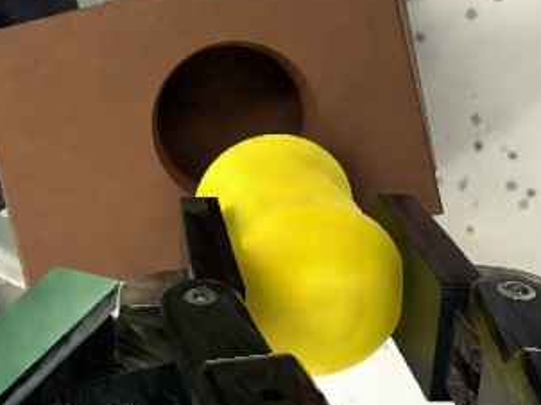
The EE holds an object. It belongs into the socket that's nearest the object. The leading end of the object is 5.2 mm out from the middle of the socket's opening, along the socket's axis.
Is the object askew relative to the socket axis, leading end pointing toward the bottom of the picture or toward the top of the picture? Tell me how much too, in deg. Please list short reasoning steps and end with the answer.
Leading end at (272, 209)
30 mm back along its center line: (300, 267)
If it were straight, that would be at (286, 234)
The difference has a component of 33.6 px toward the bottom of the picture
At about 5.34 px/mm, that's 33.6 / 5.34 = 6.3 mm
Its rear end leans asin(6.3 / 30) = 12° that way, so its leading end points toward the top of the picture
So: up, 12 deg

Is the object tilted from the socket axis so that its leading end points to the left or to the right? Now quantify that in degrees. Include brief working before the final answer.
Leading end at (272, 209)
30 mm back along its center line: (300, 267)
If it were straight, that would be at (286, 234)
The difference has a component of 14.2 px to the right
At about 5.51 px/mm, that's 14.2 / 5.51 = 2.6 mm
Its rear end leans asin(2.6 / 30) = 5° that way, so its leading end points to the left
So: left, 5 deg

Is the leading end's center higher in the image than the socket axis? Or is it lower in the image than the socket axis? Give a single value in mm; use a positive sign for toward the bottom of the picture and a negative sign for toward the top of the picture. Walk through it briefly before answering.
Leading end at (272, 209), socket at (234, 124)
Gap along the axis ≈ 5.2 mm
Pushed straight in, it lands at (270, 205)
Its miss has a component of 80.4 px toward the bottom of the picture
Scale that way ≈ 4.44 px/mm
Offset = 80.4 / 4.44 = 18.1 mm
So: 18.1

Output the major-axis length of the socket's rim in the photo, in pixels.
169 px

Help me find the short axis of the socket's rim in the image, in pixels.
165 px

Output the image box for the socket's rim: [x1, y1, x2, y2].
[151, 40, 319, 207]

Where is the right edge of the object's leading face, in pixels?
(351, 208)

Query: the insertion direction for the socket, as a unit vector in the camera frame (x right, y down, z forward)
[0.10, -0.08, 0.99]

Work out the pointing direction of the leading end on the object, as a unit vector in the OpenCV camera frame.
[0.01, -0.29, 0.96]
